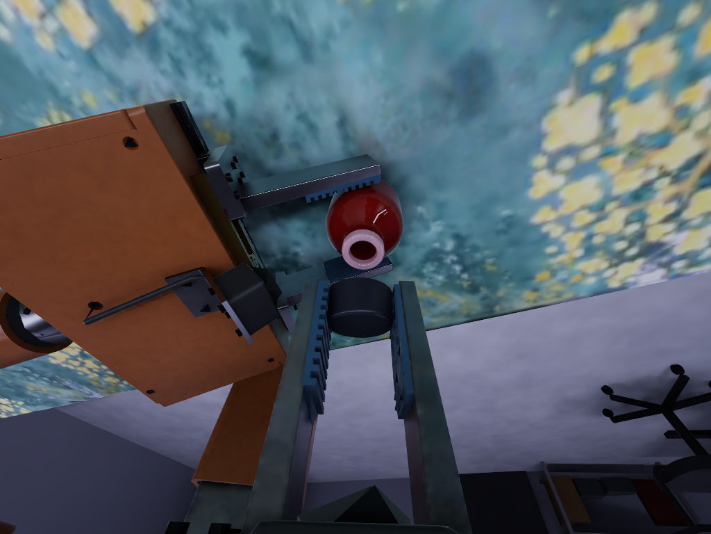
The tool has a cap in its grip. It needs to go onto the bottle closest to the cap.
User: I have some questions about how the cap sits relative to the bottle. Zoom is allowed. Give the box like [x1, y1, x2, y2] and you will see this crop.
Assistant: [240, 140, 420, 320]
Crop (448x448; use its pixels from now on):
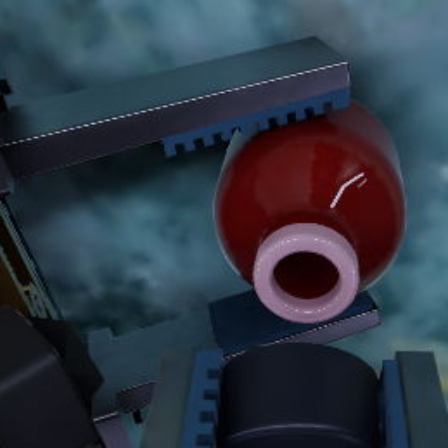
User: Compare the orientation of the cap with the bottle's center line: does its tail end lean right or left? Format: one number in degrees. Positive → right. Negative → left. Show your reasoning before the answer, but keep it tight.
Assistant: Leading end at [298, 384]
10 mm back along its center line: [297, 441]
If it were straight, that would be at [295, 430]
The difference has a component of 2.2 px right
At about 6.57 px/mm, that's 2.2 / 6.57 = 0.3 mm
Its tail end leans asin(0.3 / 10) = 2° that way, so its leading end points left
So: 2
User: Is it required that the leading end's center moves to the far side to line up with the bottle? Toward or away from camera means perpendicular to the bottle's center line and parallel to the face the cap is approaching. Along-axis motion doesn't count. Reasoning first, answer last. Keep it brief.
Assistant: Leading end at [298, 384], bottle at [305, 283]
Gap along the axis ≈ 32.7 mm
Pushed straight on, it lands at [305, 270]
Its miss has a component of 12.5 px to the near side
Scale that way ≈ 4.05 px/mm
Offset = 12.5 / 4.05 = 3.1 mm
So: yes
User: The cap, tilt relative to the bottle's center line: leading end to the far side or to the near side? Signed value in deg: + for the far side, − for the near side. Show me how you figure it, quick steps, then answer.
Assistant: Leading end at [298, 384]
10 mm back along its center line: [297, 441]
If it were straight, that would be at [295, 430]
The difference has a component of 12.6 px to the far side
At about 4.41 px/mm, that's 12.6 / 4.41 = 2.9 mm
Its tail end leans asin(2.9 / 10) = 17° that way, so its leading end points to the near side
So: -17
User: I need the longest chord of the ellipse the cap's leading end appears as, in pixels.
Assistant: 159 px
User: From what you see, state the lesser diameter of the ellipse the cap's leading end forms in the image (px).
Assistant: 78 px
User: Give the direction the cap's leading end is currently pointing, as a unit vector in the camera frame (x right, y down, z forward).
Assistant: [0.03, -0.82, 0.57]
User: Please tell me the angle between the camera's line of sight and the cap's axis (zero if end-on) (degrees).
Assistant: 61°
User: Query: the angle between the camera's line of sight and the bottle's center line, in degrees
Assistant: 35°
